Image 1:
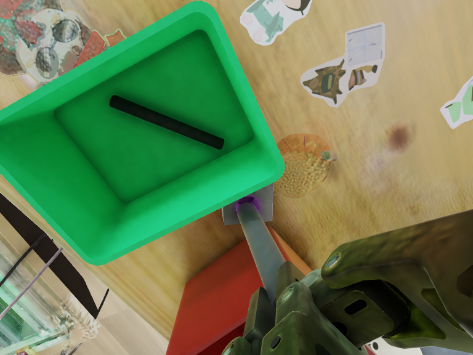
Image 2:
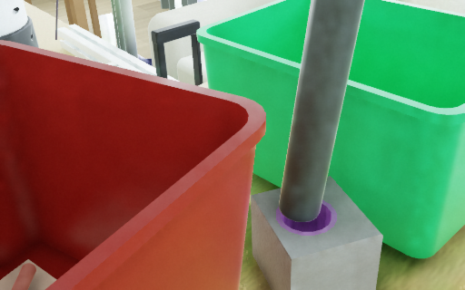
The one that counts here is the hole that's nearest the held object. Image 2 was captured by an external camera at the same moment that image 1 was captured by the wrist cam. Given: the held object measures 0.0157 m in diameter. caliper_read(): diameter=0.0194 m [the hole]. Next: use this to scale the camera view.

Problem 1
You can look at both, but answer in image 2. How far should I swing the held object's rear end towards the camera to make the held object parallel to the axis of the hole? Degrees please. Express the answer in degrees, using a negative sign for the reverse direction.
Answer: 1
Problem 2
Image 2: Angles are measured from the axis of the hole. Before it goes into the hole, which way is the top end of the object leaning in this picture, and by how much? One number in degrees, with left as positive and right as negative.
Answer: -7°
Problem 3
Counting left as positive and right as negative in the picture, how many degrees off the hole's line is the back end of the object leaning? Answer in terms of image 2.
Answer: -7°
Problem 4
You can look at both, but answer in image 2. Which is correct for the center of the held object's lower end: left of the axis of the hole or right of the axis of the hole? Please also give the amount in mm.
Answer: Left, 2.9 mm
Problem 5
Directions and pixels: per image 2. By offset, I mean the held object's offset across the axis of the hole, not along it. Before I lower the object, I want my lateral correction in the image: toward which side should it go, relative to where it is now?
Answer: The right.
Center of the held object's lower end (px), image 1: (246, 211)
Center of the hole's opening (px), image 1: (248, 207)
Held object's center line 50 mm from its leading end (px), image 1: (260, 242)
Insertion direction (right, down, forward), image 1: [-0.11, -0.39, 0.91]
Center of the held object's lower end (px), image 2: (298, 211)
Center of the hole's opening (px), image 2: (306, 215)
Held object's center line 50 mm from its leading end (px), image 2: (320, 95)
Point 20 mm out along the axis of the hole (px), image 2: (307, 172)
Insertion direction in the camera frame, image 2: [0.04, 0.85, 0.53]
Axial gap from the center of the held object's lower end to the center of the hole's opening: 1.6 mm
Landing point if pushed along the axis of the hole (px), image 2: (298, 214)
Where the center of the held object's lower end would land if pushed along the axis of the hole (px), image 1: (246, 210)
